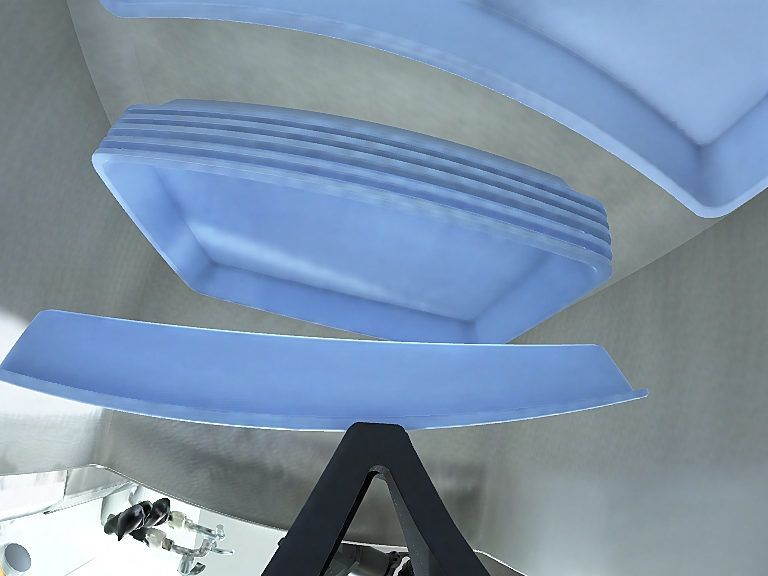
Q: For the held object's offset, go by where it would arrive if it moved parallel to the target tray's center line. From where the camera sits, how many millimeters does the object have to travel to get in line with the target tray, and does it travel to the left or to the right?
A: 12.8 mm, to the left
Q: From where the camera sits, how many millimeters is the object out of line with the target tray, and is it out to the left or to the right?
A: 12.8 mm, to the right
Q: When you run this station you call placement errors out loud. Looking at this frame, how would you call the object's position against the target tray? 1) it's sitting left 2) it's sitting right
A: 2
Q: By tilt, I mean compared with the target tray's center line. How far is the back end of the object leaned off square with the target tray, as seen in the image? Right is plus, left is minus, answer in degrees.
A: 12°
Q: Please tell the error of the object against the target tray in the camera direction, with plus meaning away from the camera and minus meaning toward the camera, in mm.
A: -15.3 mm
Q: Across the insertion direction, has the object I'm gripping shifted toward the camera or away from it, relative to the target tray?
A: It has shifted toward the camera.
